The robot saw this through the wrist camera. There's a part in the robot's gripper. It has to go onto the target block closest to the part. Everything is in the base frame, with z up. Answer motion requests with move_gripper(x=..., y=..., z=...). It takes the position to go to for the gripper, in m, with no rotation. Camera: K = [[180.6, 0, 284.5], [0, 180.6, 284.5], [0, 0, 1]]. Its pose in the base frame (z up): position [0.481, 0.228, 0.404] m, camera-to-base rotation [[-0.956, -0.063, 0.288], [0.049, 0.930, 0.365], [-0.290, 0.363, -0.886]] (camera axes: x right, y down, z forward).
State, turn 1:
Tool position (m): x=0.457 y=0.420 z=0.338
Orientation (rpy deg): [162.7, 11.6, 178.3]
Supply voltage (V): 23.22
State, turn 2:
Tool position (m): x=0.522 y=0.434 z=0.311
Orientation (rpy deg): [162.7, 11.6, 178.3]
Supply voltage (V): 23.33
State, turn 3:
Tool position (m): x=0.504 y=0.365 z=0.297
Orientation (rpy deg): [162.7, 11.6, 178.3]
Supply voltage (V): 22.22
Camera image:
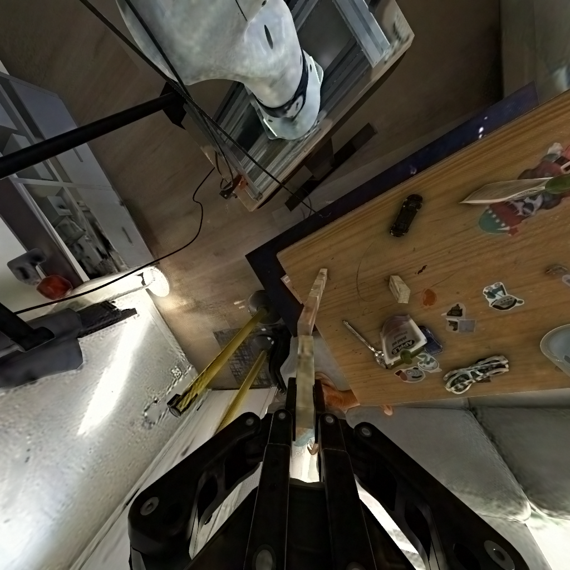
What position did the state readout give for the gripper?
x=0.504 y=0.365 z=0.297
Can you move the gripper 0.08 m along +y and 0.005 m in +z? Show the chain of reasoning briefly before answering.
Now at x=0.504 y=0.365 z=0.297
Move by x=0.000 y=0.080 z=0.005
x: 0.504 + 0.000 = 0.504
y: 0.365 + 0.080 = 0.445
z: 0.297 + 0.005 = 0.302
So: move_gripper(x=0.504, y=0.445, z=0.302)
